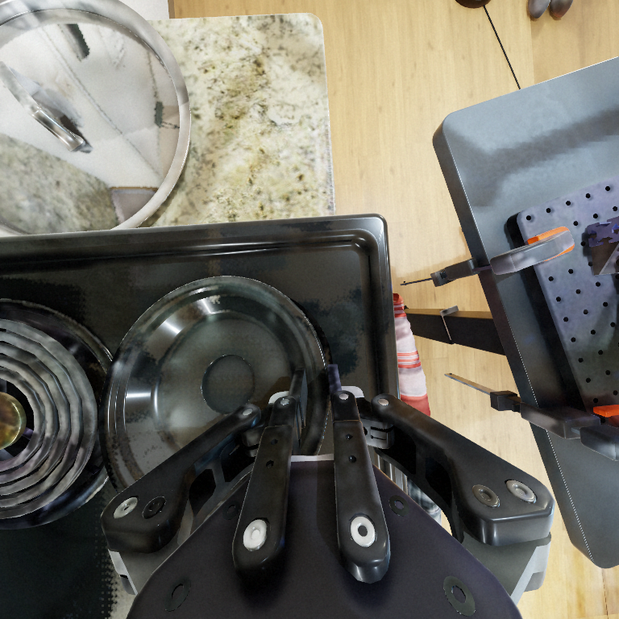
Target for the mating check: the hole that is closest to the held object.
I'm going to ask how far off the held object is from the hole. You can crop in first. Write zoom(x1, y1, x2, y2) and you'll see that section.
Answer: zoom(80, 190, 460, 570)
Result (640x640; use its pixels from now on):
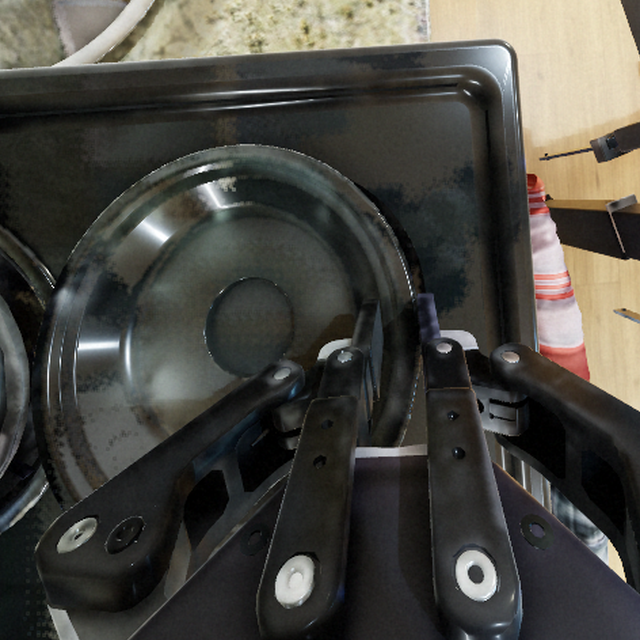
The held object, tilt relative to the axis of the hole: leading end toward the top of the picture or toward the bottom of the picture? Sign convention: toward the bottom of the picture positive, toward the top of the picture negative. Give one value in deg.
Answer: 17.4
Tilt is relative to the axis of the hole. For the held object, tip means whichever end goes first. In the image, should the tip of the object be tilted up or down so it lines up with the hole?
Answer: up
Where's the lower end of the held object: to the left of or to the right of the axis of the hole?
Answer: Left
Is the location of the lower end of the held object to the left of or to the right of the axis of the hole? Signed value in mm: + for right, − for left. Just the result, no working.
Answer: -14
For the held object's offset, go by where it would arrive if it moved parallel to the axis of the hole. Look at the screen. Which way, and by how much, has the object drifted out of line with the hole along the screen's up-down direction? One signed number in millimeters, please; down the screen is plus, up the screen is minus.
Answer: +6 mm
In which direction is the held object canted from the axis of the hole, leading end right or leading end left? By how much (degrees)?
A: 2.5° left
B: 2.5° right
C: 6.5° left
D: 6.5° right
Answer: D
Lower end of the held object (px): [253, 324]
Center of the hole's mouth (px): [287, 304]
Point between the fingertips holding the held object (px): [399, 317]
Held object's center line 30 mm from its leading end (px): [223, 328]
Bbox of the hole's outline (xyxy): [146, 164, 425, 442]
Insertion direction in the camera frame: [-0.02, -0.01, 1.00]
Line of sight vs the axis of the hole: 22.4°
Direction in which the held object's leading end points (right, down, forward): [0.09, 0.29, 0.95]
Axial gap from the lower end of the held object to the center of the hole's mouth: 18 mm
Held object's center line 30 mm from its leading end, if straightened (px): [229, 348]
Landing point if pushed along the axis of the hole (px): [264, 313]
